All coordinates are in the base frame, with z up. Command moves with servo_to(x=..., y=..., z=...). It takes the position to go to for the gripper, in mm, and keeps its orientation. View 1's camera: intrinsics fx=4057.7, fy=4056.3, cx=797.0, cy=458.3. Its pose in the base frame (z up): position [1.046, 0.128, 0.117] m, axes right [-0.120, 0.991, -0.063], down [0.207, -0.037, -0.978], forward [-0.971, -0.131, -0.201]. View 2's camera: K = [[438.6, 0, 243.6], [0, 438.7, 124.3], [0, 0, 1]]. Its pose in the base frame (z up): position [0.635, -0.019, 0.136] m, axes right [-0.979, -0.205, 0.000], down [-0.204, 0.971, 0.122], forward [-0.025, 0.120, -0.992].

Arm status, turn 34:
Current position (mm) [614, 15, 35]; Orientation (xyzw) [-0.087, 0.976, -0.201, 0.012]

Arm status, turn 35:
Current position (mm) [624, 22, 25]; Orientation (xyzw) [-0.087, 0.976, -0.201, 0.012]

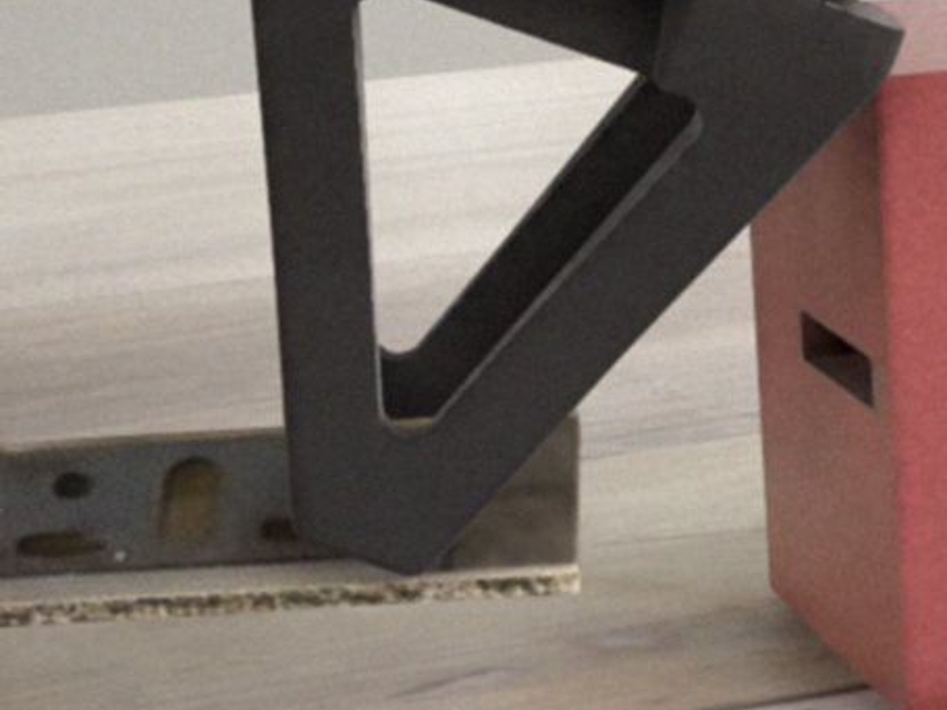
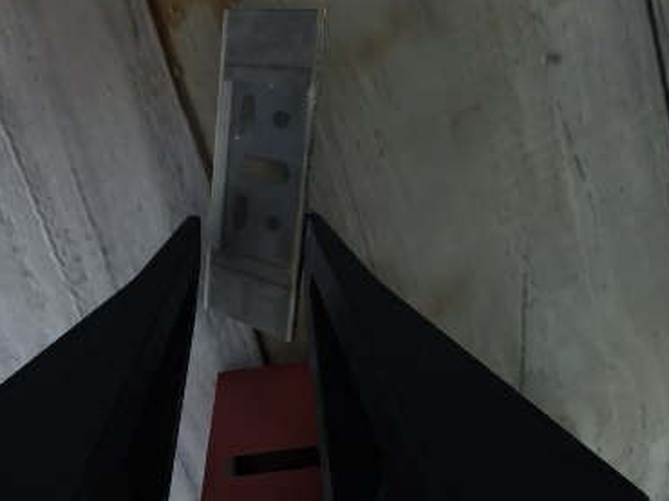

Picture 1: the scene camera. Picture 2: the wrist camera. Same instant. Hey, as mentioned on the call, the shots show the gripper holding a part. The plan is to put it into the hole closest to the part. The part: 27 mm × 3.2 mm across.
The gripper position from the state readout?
[624, 22, 25]

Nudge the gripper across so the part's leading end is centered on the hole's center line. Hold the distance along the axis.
servo_to(x=619, y=20, z=36)

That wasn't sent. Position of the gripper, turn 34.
[614, 15, 35]
